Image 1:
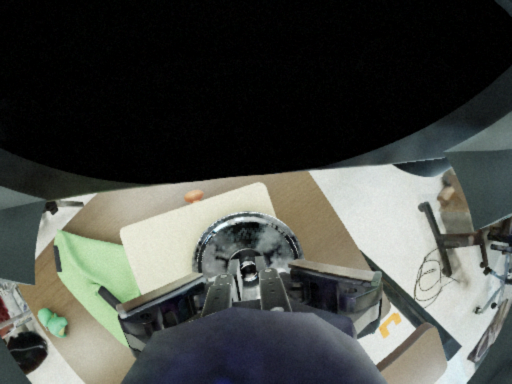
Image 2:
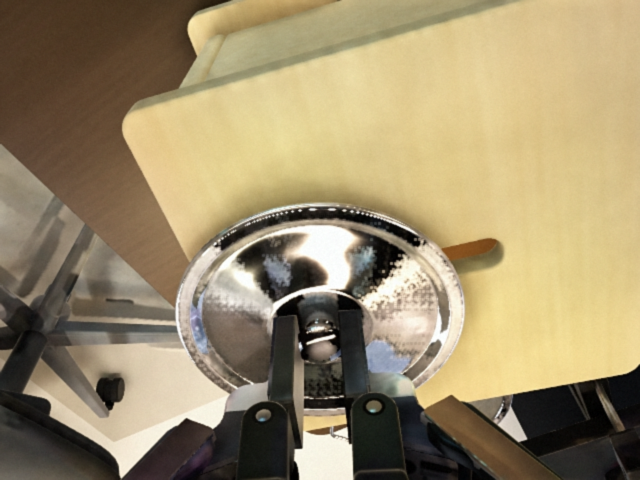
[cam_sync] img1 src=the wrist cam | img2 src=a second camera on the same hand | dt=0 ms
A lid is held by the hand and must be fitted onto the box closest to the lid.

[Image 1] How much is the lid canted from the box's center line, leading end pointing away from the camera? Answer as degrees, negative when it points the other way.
1
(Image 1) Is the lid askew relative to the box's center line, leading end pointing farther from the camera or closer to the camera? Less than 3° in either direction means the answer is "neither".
neither
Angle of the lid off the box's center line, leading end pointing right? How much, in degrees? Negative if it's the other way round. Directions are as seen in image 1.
1
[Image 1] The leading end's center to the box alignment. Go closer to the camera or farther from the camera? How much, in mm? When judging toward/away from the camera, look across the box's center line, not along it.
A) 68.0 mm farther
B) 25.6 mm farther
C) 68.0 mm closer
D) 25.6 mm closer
B
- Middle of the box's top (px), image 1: (212, 285)
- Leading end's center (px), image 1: (248, 267)
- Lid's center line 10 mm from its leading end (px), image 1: (248, 270)
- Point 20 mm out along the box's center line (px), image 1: (209, 293)
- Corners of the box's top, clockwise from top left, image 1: (117, 229), (264, 179), (311, 326), (175, 361)
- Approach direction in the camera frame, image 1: [-0.05, 0.05, 1.00]
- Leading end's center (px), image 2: (320, 321)
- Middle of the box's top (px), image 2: (419, 265)
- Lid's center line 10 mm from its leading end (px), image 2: (320, 342)
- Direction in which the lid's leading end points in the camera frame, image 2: [-0.01, -0.58, 0.81]
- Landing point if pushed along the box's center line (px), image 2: (320, 306)
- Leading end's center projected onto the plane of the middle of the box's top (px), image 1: (248, 265)
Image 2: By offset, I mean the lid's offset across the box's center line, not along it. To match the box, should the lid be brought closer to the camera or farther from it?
Closer
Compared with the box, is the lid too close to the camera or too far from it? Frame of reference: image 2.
Too far
